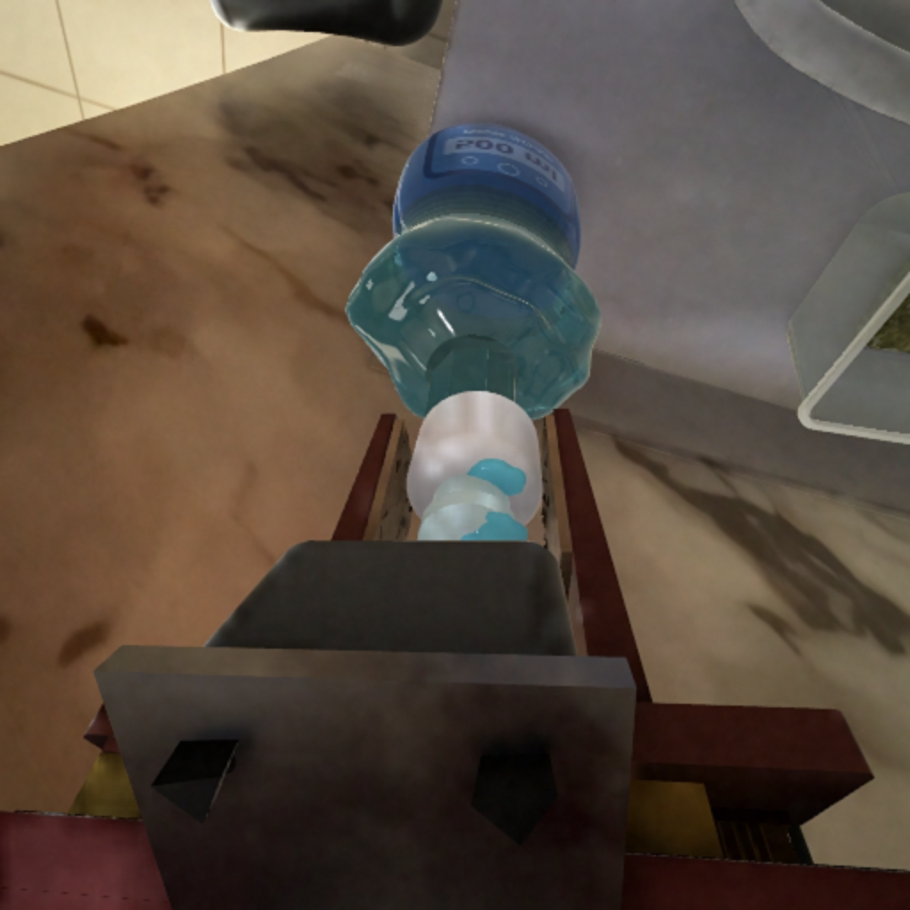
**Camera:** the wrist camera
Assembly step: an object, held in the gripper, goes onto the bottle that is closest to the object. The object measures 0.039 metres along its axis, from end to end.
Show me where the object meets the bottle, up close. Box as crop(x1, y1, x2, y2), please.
crop(280, 320, 630, 670)
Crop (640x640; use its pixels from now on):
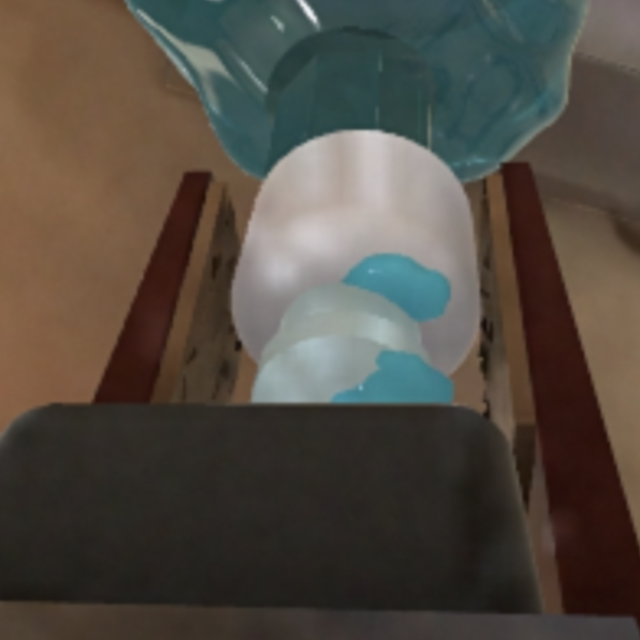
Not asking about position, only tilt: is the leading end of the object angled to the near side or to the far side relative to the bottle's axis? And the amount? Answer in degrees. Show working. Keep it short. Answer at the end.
Leading end at (361, 230)
30 mm back along its center line: (350, 362)
If it were straight, that would be at (349, 406)
The difference has a component of 37.6 px to the near side
At about 5.18 px/mm, that's 37.6 / 5.18 = 7.3 mm
Its tail end leans asin(7.3 / 30) = 14° that way, so its leading end points to the far side
So: Far side, 14°
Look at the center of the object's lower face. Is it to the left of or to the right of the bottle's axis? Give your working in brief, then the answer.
Leading end at (361, 230), bottle at (349, 195)
Gap along the axis ≈ 7.5 mm
Pushed straight on, it lands at (363, 196)
Its miss has a component of 14.5 px right
Scale that way ≈ 6.79 px/mm
Offset = 14.5 / 6.79 = 2.1 mm
So: Right
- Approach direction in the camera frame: [0.08, -0.70, 0.71]
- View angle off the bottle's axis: 42°
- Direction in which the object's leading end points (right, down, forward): [0.08, -0.51, 0.86]
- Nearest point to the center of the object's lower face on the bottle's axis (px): (346, 230)
